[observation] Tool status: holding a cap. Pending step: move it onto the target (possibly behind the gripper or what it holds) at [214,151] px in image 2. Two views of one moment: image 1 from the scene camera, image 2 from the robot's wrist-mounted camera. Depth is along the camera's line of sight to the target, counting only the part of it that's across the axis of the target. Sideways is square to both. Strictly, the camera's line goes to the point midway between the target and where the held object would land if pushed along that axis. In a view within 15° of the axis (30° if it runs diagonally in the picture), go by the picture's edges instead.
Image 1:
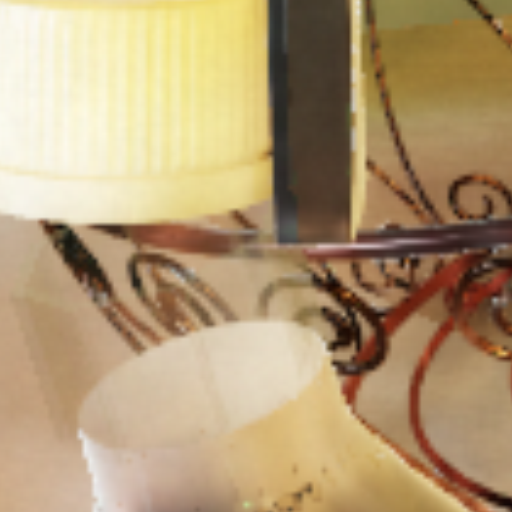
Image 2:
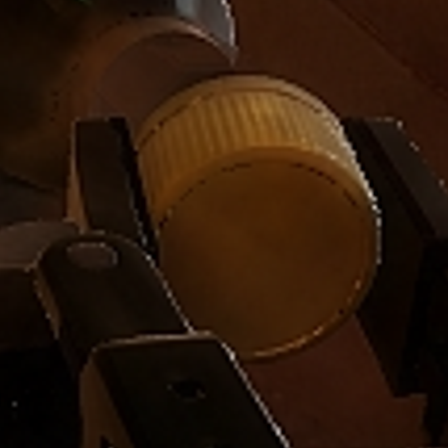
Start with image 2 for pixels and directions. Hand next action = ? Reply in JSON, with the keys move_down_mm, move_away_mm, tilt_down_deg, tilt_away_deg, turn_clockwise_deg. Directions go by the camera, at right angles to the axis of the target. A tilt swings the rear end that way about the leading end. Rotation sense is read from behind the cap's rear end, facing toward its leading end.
{"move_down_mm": -2.0, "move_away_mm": -3.0, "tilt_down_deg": -16, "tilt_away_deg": 7, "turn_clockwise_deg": 0}
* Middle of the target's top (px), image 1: (147, 239)
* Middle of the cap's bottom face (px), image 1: (125, 174)
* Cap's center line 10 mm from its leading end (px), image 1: (124, 73)
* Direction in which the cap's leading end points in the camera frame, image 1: [-0.01, 0.99, 0.14]
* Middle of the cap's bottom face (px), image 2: (236, 187)
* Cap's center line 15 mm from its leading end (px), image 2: (253, 244)
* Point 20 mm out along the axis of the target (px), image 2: (277, 202)
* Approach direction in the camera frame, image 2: [-0.22, -0.33, 0.92]
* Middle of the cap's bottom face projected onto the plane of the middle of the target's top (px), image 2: (219, 173)
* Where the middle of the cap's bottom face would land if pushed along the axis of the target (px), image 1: (142, 227)

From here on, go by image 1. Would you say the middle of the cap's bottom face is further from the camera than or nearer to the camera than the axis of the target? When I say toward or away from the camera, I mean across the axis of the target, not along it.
Further

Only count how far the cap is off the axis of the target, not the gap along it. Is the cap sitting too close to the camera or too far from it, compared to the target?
Too far
